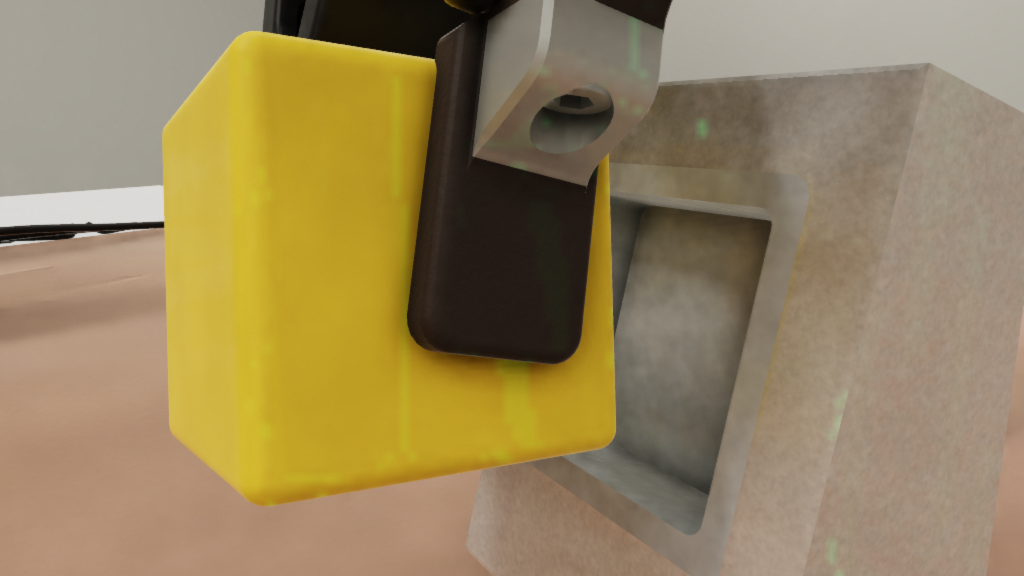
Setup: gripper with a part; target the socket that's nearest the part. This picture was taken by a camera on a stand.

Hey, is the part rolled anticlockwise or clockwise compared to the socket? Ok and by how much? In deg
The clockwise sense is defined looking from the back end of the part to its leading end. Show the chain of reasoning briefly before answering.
Across its leading end, its midline runs from (515, 121) to (523, 422)
Matched to the socket, that would run from (532, 118) to (507, 416)
So it's rolled about 11° anticlockwise
Final answer: Anticlockwise, 11°
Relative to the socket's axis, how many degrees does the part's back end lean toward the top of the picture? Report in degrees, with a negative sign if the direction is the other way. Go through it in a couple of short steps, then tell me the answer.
Leading end at (519, 272)
50 mm back along its center line: (197, 275)
If it were straight, that would be at (200, 219)
The difference has a component of 56.4 px toward the bottom of the picture
At about 7.72 px/mm, that's 56.4 / 7.72 = 7.3 mm
Its back end leans asin(7.3 / 50) = 8° that way, so its leading end points toward the top of the picture
Final answer: -8
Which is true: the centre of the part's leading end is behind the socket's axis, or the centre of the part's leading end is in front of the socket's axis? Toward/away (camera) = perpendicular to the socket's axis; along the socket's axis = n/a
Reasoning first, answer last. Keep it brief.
Leading end at (519, 272), socket at (625, 338)
Gap along the axis ≈ 23.7 mm
Pushed straight in, it lands at (627, 290)
Its miss has a component of 5.0 px away from the viewer
Scale that way ≈ 3.69 px/mm
Offset = 5.0 / 3.69 = 1.4 mm
Final answer: Behind
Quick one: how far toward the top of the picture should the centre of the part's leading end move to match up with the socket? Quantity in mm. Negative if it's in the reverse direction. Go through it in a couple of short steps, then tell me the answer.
Leading end at (519, 272), socket at (625, 338)
Gap along the axis ≈ 23.7 mm
Pushed straight in, it lands at (627, 290)
Its miss has a component of 48.3 px toward the top of the picture
Scale that way ≈ 5.52 px/mm
Offset = 48.3 / 5.52 = 8.8 mm
Final answer: -8.8
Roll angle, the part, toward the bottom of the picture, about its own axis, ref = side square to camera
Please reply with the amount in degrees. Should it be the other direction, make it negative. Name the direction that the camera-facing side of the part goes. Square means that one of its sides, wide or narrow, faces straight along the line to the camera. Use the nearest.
-2
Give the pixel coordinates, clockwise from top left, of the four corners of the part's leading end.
(445, 147), (614, 85), (623, 446), (451, 405)
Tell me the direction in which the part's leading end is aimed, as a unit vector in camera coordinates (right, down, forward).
[0.84, -0.02, 0.54]
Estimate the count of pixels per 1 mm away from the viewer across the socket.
3.7
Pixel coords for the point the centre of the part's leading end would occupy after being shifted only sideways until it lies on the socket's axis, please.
(516, 325)
